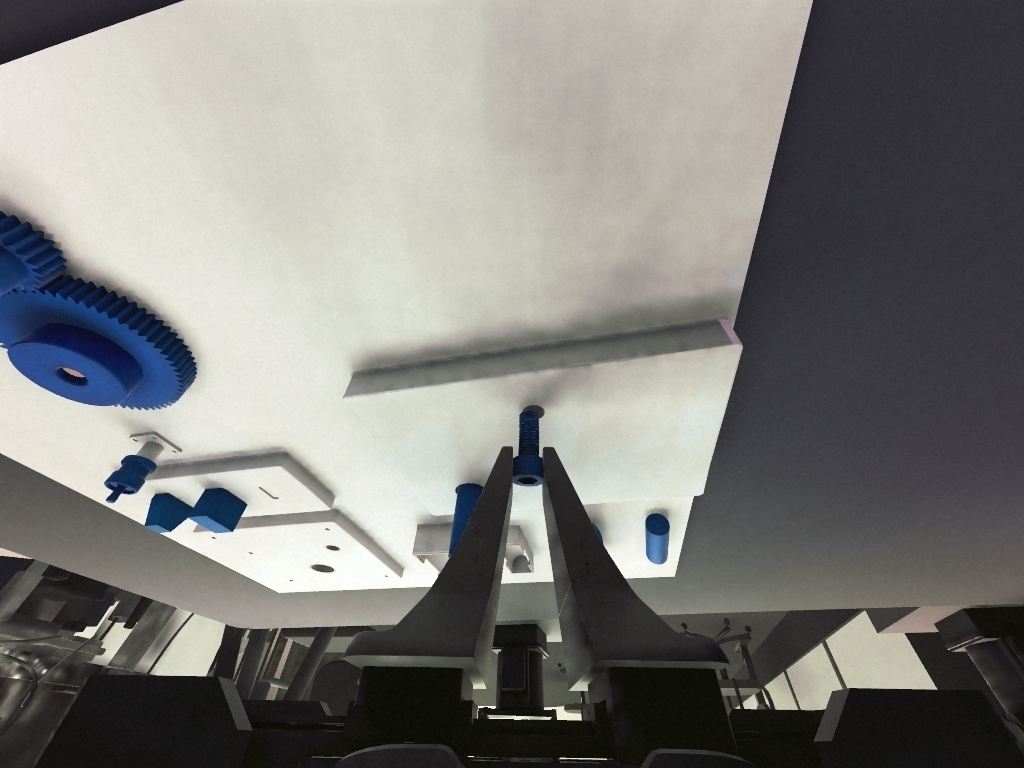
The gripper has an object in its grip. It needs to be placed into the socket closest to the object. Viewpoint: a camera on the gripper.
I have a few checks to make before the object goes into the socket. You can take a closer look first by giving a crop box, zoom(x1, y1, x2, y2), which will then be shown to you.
zoom(470, 390, 570, 490)
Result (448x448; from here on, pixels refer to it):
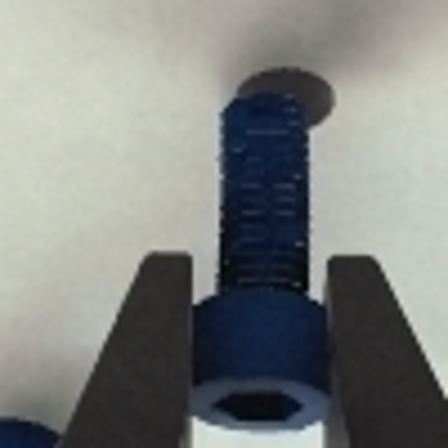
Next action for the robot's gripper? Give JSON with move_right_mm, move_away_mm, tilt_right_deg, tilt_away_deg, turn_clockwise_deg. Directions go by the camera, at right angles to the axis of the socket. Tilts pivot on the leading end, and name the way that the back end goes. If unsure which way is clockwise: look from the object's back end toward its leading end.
{"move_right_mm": 1.9, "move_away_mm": 0.4, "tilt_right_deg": 1, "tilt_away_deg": -9, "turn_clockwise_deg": 0}
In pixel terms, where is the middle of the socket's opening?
(285, 101)
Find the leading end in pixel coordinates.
(264, 111)
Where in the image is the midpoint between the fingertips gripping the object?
(245, 284)
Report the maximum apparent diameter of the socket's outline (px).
98 px
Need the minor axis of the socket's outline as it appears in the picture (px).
63 px
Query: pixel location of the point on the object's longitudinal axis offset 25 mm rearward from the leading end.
(259, 371)
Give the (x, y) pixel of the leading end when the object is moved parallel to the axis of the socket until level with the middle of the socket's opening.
(264, 98)
